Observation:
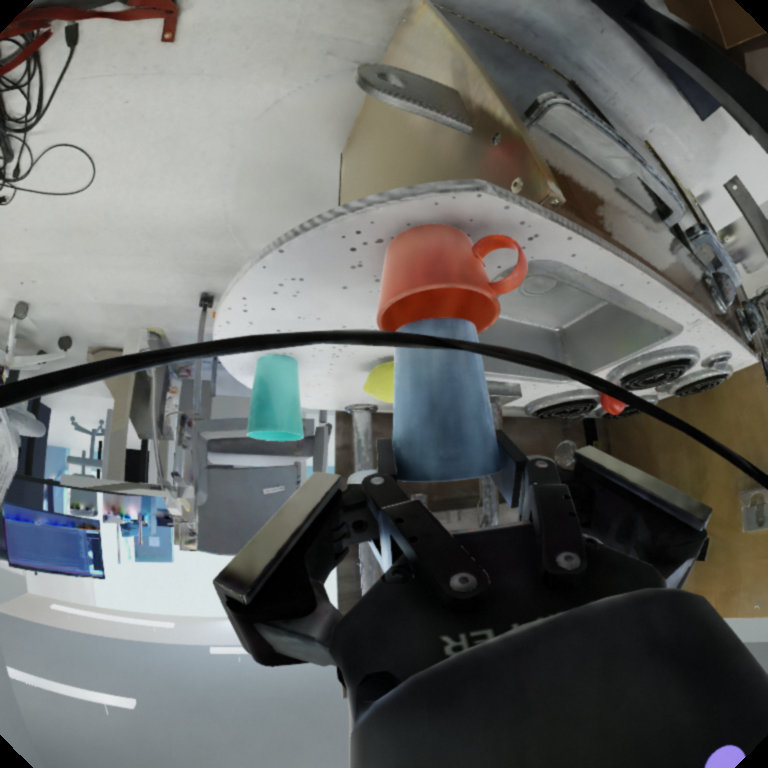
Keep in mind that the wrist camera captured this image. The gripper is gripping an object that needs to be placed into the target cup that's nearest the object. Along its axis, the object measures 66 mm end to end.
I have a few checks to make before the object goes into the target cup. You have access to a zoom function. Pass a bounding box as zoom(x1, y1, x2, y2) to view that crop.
zoom(310, 270, 620, 580)
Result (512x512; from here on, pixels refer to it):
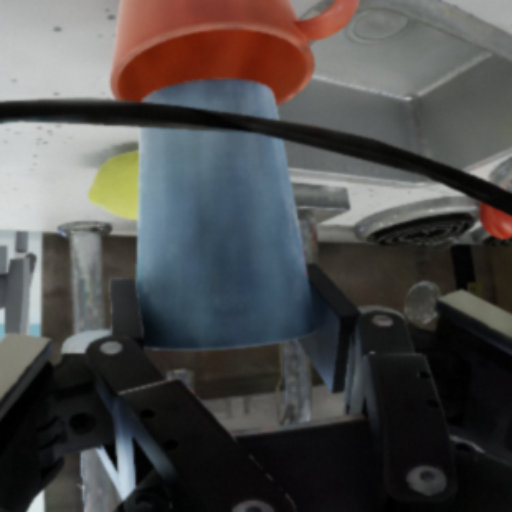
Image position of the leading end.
[206, 98]
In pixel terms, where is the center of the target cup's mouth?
[213, 82]
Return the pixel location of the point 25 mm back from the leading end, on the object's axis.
[214, 187]
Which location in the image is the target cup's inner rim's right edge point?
[307, 72]
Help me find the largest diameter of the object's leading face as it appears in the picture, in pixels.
135
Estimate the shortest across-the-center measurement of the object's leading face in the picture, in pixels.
38
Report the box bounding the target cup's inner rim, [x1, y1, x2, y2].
[118, 30, 307, 121]
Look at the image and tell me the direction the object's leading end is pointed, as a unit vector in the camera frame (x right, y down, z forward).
[-0.06, -0.99, 0.14]
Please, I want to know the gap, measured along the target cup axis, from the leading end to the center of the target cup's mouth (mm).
5
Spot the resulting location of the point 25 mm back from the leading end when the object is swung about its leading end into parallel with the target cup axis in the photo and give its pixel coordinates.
[215, 183]
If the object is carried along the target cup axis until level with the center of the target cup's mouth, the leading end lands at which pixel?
[204, 83]
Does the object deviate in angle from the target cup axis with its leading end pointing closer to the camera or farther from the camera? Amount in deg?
10 degrees closer
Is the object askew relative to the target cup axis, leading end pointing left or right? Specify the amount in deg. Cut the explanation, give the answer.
1 degree right
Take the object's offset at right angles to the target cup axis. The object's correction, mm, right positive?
3 mm
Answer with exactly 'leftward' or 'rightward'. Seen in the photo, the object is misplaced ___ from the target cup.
leftward
